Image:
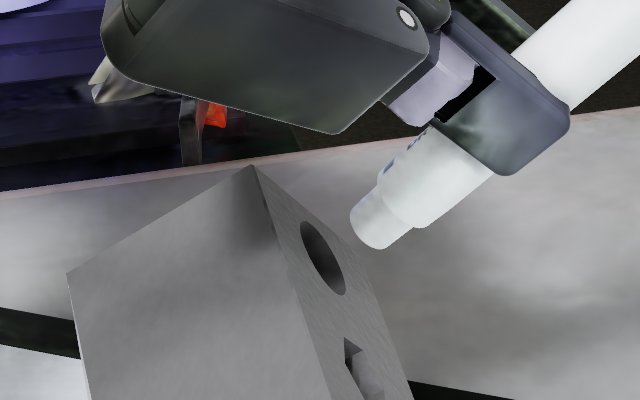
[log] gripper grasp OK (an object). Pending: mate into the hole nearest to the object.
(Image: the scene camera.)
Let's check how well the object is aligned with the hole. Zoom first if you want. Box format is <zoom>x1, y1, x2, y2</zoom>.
<zoom>230, 40, 570, 380</zoom>
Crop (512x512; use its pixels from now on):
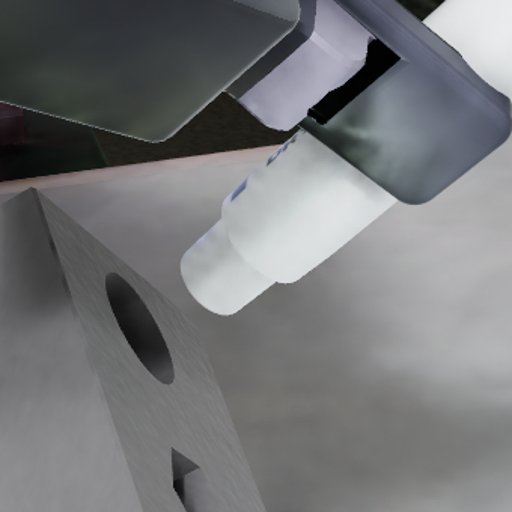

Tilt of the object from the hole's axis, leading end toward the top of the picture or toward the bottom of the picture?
down

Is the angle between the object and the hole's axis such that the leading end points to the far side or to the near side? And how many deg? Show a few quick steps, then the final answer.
If it were straight, the object would be seen about 77° from end-on
It's seen about 57° from end-on
Its tail end leans 77 - 57 = 20° to the near side, so its leading end points to the far side
Final answer: far side, 20°

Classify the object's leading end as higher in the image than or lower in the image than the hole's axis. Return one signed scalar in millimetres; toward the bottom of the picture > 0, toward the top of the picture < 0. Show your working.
Leading end at [207, 284], hole at [140, 328]
Gap along the axis ≈ 14.1 mm
Pushed straight in, it lands at [137, 324]
Its miss has a component of 4.8 px toward the top of the picture
Scale that way ≈ 5.85 px/mm
Offset = 4.8 / 5.85 = 0.8 mm
Final answer: -0.8
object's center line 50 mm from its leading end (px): [416, 106]
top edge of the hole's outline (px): [109, 272]
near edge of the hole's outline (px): [124, 336]
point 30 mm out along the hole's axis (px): [291, 243]
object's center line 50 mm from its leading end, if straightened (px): [469, 138]
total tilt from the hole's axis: 22°
